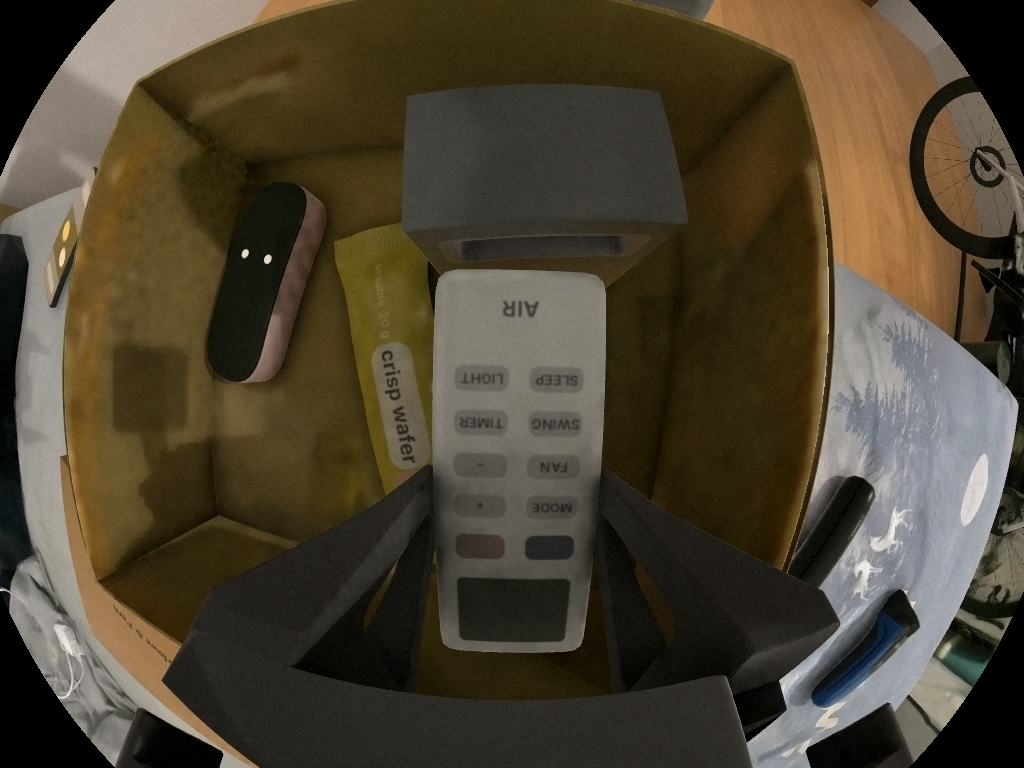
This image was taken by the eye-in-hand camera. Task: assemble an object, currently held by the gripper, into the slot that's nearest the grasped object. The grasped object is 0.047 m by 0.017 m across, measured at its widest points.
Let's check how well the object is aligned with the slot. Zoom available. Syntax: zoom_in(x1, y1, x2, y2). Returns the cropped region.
zoom_in(200, 130, 740, 670)
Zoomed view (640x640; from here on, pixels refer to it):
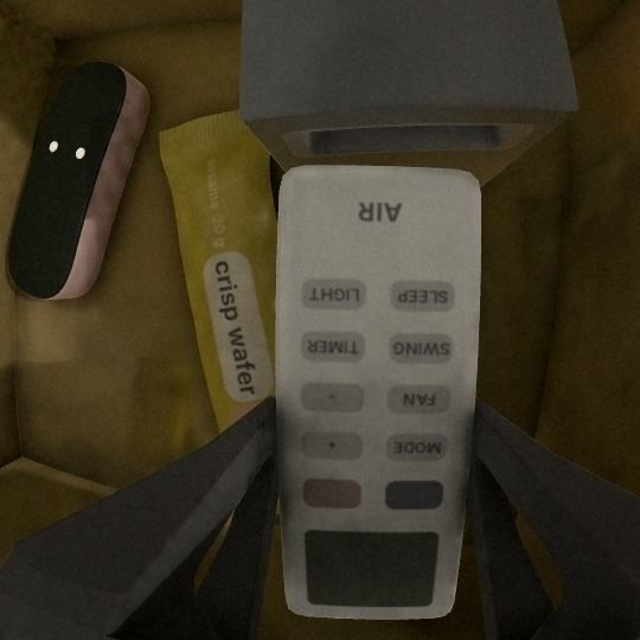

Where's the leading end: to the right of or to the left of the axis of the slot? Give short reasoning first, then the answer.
Leading end at [380, 171], slot at [408, 139]
Gap along the axis ≈ 7.6 mm
Pushed straight in, it lands at [378, 142]
Its miss has a component of 30.0 px to the left
Scale that way ≈ 4.1 px/mm
Offset = 30.0 / 4.1 = 7.3 mm
Answer: Left

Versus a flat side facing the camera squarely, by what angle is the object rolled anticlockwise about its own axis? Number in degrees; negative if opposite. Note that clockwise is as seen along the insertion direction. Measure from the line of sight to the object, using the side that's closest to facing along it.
-1

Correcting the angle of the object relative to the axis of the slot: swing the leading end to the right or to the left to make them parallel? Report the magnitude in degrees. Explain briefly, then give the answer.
Leading end at [380, 171]
50 mm back along its center line: [376, 377]
If it were straight, that would be at [391, 376]
The difference has a component of 15.6 px to the left
At about 4.1 px/mm, that's 15.6 / 4.1 = 3.8 mm
Its rear end leans asin(3.8 / 50) = 4° that way, so its leading end points to the right
Answer: Left, 4 deg

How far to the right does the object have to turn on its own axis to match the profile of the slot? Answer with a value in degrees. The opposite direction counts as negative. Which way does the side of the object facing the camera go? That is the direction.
0

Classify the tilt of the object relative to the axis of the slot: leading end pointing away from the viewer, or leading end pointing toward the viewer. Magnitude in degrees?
Away, 1 deg

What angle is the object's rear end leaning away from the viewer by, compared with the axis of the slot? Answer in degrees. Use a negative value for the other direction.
-1

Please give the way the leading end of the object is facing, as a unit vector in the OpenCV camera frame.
[0.02, -1.00, -0.04]

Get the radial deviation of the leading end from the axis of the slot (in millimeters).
7.4 mm
